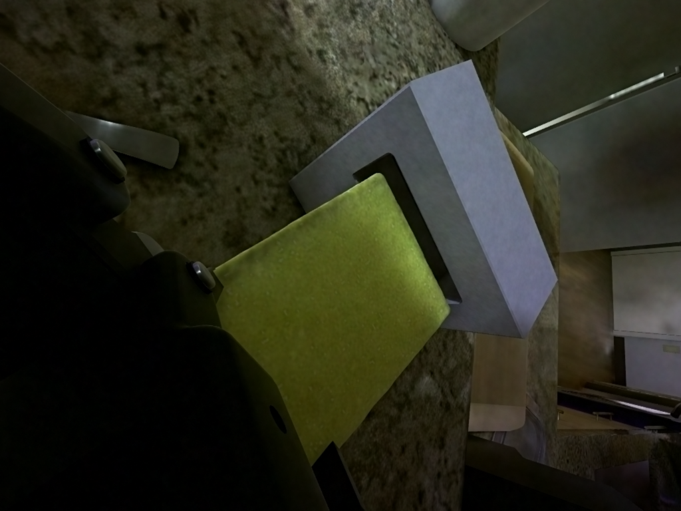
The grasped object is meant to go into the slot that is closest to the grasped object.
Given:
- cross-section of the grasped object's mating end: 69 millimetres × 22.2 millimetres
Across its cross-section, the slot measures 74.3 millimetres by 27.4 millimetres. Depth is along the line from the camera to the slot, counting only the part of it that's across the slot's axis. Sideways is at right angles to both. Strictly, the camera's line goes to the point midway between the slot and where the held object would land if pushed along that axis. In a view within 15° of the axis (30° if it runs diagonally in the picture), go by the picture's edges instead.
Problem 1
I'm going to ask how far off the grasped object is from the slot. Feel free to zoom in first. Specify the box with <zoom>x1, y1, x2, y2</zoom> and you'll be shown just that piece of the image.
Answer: <zoom>210, 90, 560, 440</zoom>
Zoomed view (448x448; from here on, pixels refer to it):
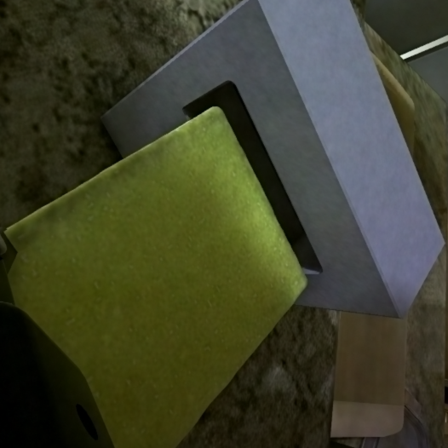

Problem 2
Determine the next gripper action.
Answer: Shift the grasped object 2.2 mm toward the top of the picture. Then guide it straight in.
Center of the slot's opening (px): (251, 188)
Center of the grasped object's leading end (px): (246, 201)
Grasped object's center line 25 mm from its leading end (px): (200, 241)
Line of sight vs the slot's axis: 47°
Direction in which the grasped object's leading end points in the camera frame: [0.69, -0.52, 0.51]
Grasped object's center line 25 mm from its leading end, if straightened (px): (200, 240)
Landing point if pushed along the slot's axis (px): (255, 193)
